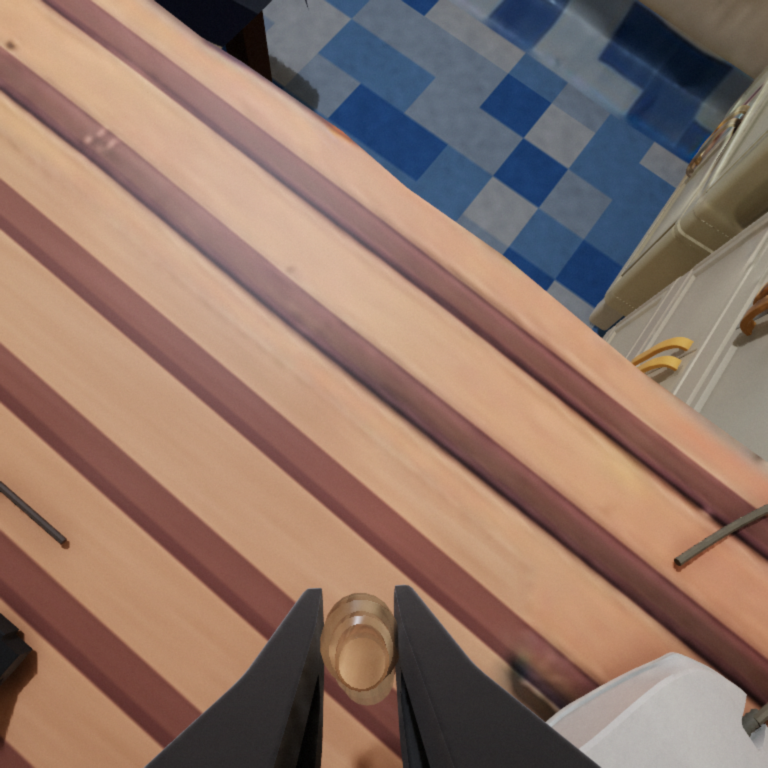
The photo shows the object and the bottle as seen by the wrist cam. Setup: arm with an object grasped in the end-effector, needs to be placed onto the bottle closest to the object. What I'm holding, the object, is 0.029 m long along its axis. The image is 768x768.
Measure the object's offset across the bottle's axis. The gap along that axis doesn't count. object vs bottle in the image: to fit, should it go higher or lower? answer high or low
low
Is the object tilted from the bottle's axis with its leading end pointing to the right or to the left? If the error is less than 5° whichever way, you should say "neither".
neither
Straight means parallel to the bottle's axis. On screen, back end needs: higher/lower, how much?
Lower, 2°
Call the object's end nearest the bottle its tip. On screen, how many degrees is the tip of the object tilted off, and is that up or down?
2°, down
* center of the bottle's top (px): [368, 676]
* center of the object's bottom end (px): [360, 630]
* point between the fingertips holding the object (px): [358, 612]
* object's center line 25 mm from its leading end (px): [361, 657]
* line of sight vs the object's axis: 8°
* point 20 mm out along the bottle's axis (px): [375, 708]
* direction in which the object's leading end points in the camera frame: [-0.05, 0.26, 0.96]
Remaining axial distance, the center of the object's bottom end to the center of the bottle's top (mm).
Can't tell exactly from nearly end-on: roughly 0 to 14 mm. A look from the side would help.
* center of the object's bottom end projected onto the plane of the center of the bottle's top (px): [358, 626]
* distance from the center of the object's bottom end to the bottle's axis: 9.5 mm
